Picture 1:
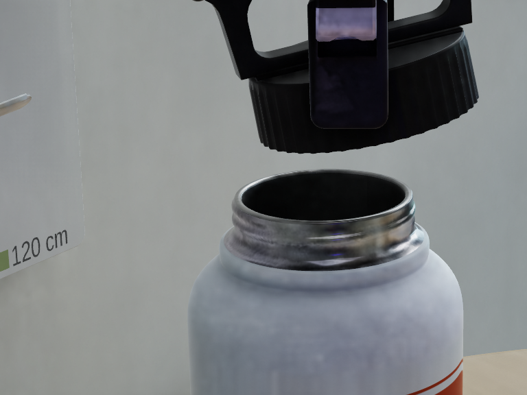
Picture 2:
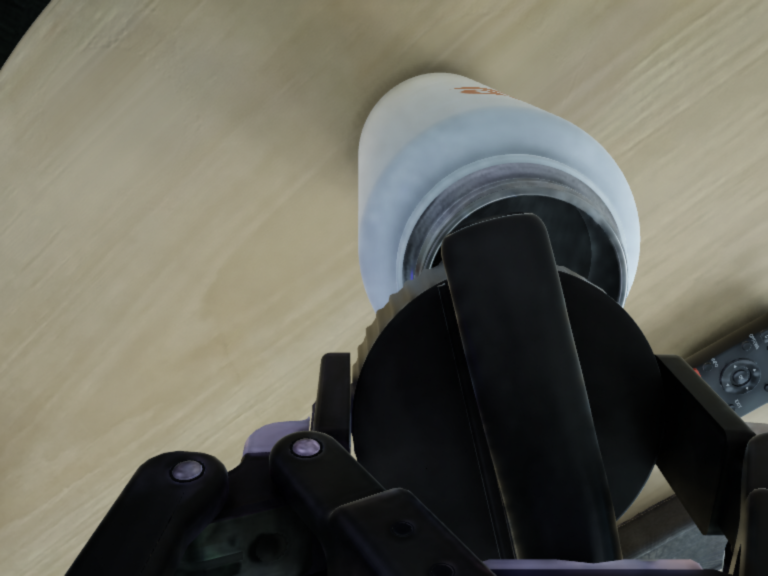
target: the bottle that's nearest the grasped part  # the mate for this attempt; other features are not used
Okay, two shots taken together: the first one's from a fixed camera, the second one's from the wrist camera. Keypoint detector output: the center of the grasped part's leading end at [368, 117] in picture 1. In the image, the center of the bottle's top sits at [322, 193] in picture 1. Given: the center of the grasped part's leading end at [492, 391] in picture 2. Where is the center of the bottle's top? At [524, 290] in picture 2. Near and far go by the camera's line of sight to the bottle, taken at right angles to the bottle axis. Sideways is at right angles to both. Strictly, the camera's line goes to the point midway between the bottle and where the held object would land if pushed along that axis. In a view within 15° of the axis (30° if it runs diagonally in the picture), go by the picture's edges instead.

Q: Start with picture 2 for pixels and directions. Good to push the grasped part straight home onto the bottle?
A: No. Tilt the grasped part's rear end 4 degrees left and 9 degrees to the far side, pivoting on its leading end. Move the grasped part 18.7 mm right and 7.5 mm to the near side. Then slide it straight on.
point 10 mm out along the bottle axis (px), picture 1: [322, 163]
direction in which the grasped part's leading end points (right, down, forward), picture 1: [0.21, 0.94, 0.29]
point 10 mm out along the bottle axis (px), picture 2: [532, 304]
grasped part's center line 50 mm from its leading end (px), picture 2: [544, 479]
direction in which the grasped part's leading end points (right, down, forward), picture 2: [-0.03, -0.16, 0.99]
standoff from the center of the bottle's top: 28.8 mm
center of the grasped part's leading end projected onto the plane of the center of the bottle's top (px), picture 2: [473, 342]
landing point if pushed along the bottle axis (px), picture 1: [369, 206]
